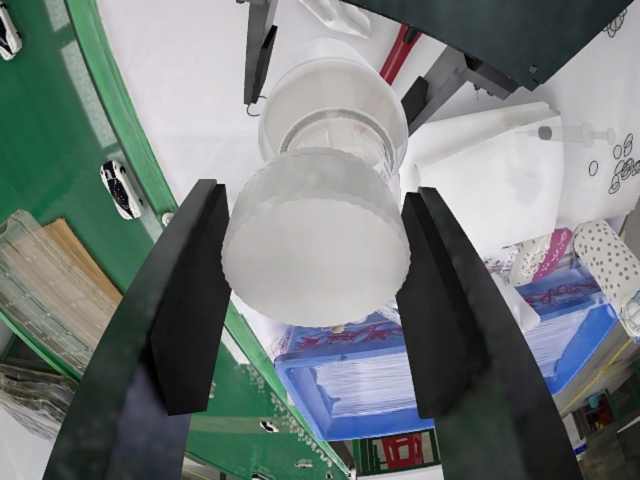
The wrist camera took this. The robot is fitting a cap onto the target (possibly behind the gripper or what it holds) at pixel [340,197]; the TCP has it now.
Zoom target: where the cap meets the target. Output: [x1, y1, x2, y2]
[180, 10, 510, 340]
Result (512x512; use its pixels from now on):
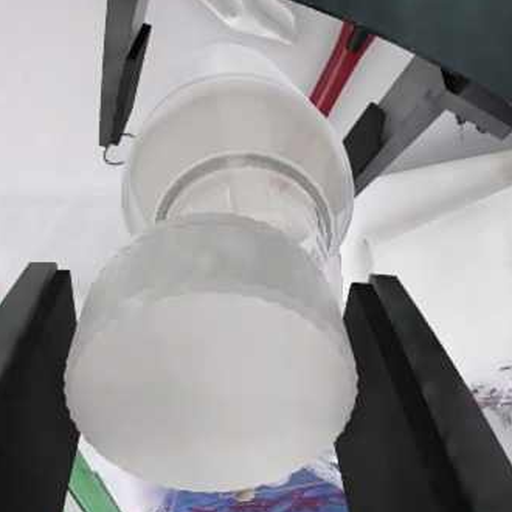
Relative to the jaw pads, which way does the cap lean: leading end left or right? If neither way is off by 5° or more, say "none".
none
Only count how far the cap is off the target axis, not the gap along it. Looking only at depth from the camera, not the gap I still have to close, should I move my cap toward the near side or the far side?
Toward the far side.
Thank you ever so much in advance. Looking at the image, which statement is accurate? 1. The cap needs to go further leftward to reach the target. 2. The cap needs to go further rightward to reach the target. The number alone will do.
2
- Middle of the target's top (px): (249, 291)
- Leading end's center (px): (210, 324)
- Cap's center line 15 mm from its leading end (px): (210, 392)
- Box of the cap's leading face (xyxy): [88, 210, 332, 410]
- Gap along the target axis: 16.8 mm
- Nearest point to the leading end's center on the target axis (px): (255, 347)
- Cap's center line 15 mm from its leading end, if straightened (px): (210, 391)
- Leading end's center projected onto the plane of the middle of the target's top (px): (210, 270)
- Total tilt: 1°
